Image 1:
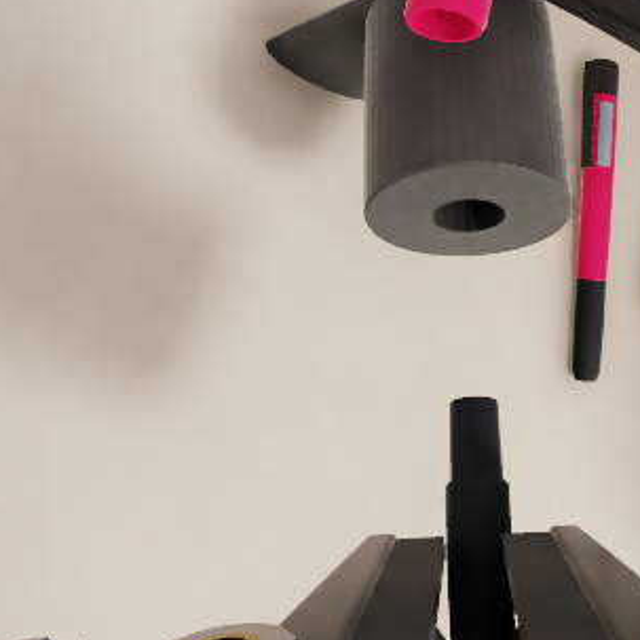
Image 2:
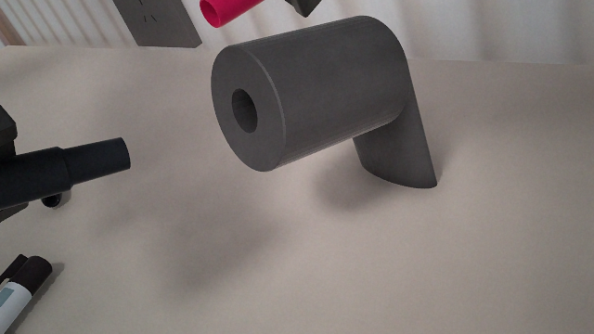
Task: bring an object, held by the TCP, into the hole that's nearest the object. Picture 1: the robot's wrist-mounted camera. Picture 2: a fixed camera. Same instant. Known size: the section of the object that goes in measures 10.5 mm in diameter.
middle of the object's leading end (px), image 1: [473, 403]
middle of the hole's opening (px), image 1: [468, 216]
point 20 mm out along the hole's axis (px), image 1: [473, 319]
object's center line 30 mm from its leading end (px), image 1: [480, 584]
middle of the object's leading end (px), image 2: [124, 153]
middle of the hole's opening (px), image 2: [244, 111]
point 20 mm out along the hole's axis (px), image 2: [178, 132]
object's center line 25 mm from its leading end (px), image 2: [9, 181]
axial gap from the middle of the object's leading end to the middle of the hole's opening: 34.6 mm
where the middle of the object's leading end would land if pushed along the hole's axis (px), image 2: [244, 114]
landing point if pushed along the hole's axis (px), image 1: [465, 218]
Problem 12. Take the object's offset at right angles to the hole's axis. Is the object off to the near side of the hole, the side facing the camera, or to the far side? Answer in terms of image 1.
far
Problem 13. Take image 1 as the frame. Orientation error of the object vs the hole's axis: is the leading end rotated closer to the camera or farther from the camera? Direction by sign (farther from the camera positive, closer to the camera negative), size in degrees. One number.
+4.7
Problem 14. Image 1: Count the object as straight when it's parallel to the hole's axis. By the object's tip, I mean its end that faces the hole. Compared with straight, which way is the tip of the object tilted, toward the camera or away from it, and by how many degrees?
Away from the camera, 4.7°
